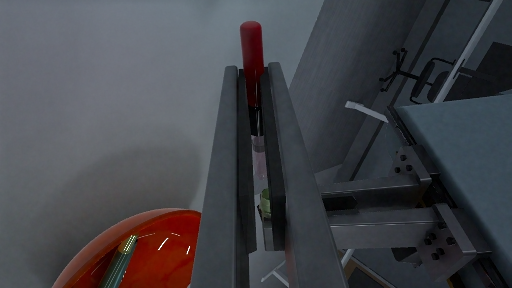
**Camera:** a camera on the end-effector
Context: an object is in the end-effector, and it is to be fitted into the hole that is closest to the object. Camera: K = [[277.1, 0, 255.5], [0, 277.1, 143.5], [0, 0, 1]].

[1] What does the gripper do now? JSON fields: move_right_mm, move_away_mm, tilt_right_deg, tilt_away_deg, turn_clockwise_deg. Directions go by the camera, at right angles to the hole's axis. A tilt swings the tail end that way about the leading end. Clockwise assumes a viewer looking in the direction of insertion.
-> {"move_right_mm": 2.8, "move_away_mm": -0.6, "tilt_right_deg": 0, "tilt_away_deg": 0, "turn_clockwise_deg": 0}
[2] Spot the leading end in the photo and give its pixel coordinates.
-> (262, 175)
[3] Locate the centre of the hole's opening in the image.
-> (269, 193)
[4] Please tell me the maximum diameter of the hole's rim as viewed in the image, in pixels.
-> 14
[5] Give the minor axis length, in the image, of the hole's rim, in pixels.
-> 12
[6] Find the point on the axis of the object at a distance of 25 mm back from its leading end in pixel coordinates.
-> (259, 137)
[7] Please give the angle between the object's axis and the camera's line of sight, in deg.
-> 38
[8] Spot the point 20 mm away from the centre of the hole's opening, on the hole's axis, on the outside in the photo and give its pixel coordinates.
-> (268, 169)
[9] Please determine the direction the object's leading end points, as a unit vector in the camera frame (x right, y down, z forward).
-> [0.07, 0.69, 0.72]
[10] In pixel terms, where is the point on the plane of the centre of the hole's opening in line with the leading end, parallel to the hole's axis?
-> (263, 193)
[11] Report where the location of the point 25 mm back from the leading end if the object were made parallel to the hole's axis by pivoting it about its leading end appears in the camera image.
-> (259, 138)
